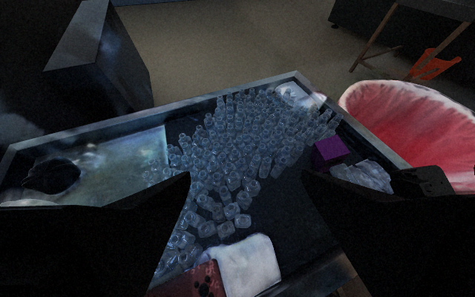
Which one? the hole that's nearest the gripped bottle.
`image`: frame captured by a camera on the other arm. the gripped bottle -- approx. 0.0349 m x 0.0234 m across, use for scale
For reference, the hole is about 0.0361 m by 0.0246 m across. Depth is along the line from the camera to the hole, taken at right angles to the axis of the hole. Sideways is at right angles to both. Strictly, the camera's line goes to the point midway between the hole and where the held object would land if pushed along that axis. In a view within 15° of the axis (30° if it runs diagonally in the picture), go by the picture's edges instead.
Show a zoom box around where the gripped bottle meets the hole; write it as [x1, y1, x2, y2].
[280, 110, 380, 210]
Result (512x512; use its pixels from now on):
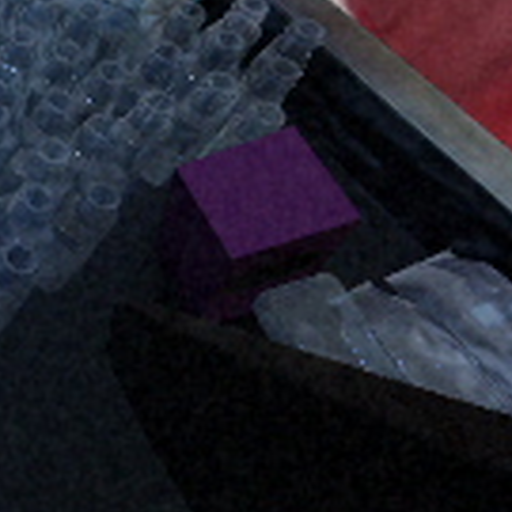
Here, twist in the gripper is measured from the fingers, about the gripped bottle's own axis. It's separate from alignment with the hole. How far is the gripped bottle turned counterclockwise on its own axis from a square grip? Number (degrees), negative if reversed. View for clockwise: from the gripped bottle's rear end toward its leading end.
25
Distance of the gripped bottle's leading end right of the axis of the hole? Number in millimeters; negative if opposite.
2.1
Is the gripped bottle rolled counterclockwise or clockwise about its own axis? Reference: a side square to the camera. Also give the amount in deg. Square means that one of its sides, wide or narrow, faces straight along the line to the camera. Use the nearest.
clockwise, 20 deg
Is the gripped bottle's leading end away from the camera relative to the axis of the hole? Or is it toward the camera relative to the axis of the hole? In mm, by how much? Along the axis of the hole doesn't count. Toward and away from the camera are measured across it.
Unclear from this view: somewhere between 8.0 mm toward and 21.0 mm away. A closer look or another angle would help.
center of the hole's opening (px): (273, 271)
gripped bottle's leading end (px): (289, 288)
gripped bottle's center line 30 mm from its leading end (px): (327, 348)
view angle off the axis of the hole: 76 deg
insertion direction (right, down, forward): [-0.21, -0.83, 0.52]
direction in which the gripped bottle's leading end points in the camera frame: [-0.20, -0.83, 0.53]
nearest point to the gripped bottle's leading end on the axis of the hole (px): (285, 291)
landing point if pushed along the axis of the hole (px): (277, 269)
